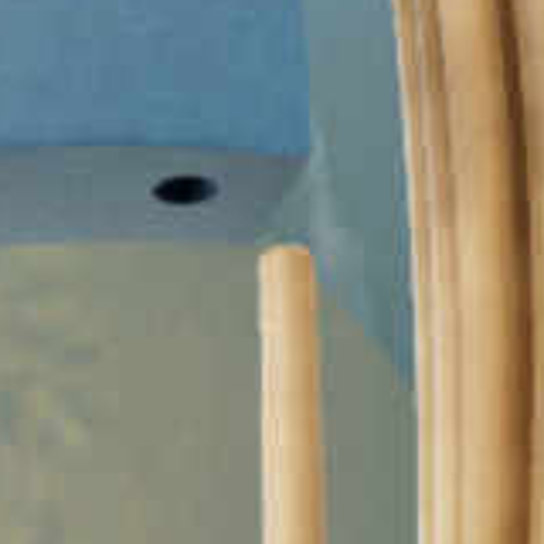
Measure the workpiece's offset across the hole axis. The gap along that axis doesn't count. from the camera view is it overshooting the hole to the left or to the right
to the right

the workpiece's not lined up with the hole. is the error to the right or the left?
to the right
